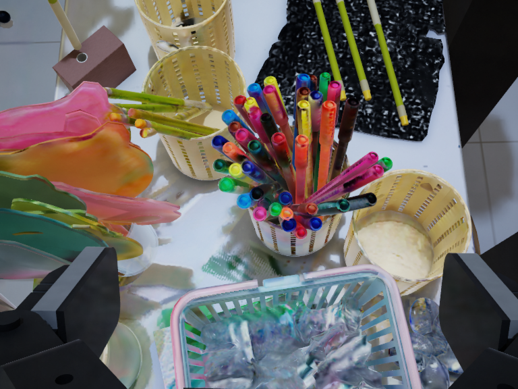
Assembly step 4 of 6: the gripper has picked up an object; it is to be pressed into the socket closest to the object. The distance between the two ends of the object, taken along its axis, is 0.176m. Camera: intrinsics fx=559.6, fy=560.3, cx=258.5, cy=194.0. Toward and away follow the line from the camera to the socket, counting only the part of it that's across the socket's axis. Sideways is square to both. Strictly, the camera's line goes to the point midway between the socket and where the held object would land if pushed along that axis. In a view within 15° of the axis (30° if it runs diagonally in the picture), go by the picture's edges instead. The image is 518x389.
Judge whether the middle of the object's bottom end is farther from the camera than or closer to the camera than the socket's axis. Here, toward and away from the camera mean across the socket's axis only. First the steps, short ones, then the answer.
Lower end at (78, 47), socket at (81, 57)
Gap along the axis ≈ 11.4 mm
Pushed straight in, it lands at (82, 54)
Its miss has a component of 2.4 px farther from the camera
Scale that way ≈ 0.91 px/mm
Offset = 2.4 / 0.91 = 2.6 mm
Answer: Farther
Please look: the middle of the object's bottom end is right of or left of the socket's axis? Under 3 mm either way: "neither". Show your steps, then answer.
Lower end at (78, 47), socket at (81, 57)
Gap along the axis ≈ 11.4 mm
Pushed straight in, it lands at (82, 54)
Its miss has a component of 2.1 px right
Scale that way ≈ 1.08 px/mm
Offset = 2.1 / 1.08 = 1.9 mm
Answer: neither
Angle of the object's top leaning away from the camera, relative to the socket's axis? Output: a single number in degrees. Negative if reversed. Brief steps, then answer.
If it were straight, the object would be seen about 38° from end-on
It's seen about 41° from end-on
Its top leans 41 - 38 = 3° farther from the camera, so its lower end points closer to the camera
Answer: 3
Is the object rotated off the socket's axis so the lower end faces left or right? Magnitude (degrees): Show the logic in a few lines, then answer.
Lower end at (78, 47)
50 mm back along its center line: (58, 10)
If it were straight, that would be at (57, 14)
The difference has a component of 2.8 px right
At about 1.21 px/mm, that's 2.8 / 1.21 = 2.3 mm
Its top leans asin(2.3 / 50) = 3° that way, so its lower end points left
Answer: Left, 3 deg
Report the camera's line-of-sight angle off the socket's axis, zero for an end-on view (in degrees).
37 deg
